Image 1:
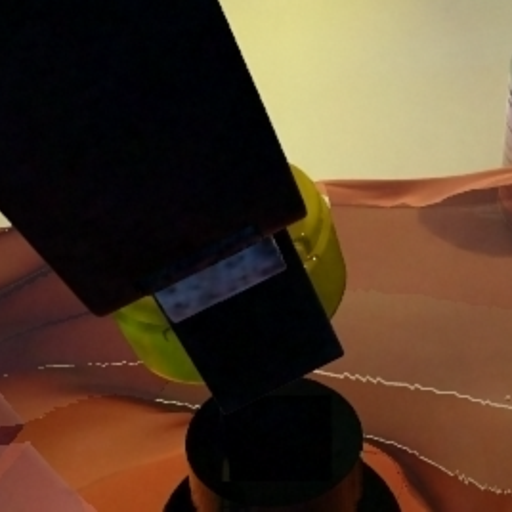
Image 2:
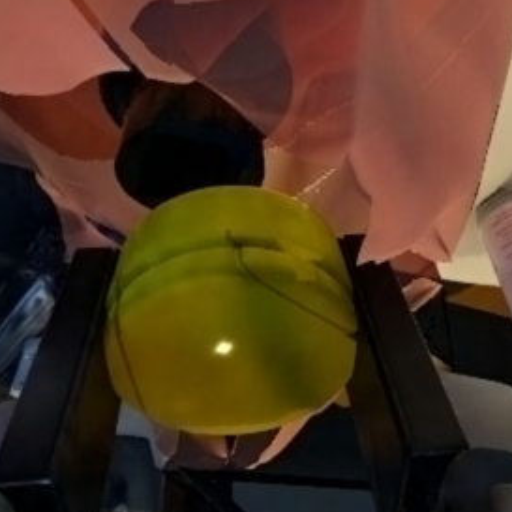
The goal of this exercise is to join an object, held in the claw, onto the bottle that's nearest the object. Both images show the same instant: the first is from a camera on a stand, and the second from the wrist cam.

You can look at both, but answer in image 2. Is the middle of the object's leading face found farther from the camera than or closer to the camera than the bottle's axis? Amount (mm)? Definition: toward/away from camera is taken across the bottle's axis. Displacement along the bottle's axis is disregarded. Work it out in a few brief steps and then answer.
Image 2: leading end at [232, 276], bottle at [190, 173]
Image 1: leading end at [236, 297], bottle at [274, 436]
Let g be the gap along the axis, d the offset away from image 2's camera, and s the offset to the right in image 2
s ≈ 8.9 mm
In image 2 it looks 17.6 mm out along the axis: 0.76 g + 0.64 d - 0.03 s = 17.6
In image 1 it looks -4.9 mm across the axis (right is positive): 0.99 d - 0.14 s = -4.9
Solving: g = 26.6 mm, d = -3.7 mm
Answer: 3.7 mm closer
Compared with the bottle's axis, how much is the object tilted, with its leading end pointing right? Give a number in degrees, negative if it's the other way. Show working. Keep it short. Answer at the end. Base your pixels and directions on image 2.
Leading end at [232, 276]
10 mm back along its center line: [232, 323]
If it were straight, that would be at [232, 332]
The difference has a component of 0.4 px left
At about 6.19 px/mm, that's 0.4 / 6.19 = 0.1 mm
Its rear end leans asin(0.1 / 10) = 1° that way, so its leading end points right
Answer: 1
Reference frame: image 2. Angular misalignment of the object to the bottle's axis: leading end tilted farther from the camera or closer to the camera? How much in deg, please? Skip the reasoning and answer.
15 degrees farther
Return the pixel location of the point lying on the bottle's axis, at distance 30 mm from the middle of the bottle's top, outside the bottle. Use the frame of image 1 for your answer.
[265, 310]
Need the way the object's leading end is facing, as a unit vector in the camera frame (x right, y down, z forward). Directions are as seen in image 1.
[0.27, 0.76, 0.59]
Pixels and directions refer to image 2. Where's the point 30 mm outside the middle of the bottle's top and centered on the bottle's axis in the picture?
[180, 304]
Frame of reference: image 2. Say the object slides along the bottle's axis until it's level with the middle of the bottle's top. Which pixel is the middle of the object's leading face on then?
[232, 163]
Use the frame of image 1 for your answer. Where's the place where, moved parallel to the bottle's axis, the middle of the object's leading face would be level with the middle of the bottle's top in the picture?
[246, 405]
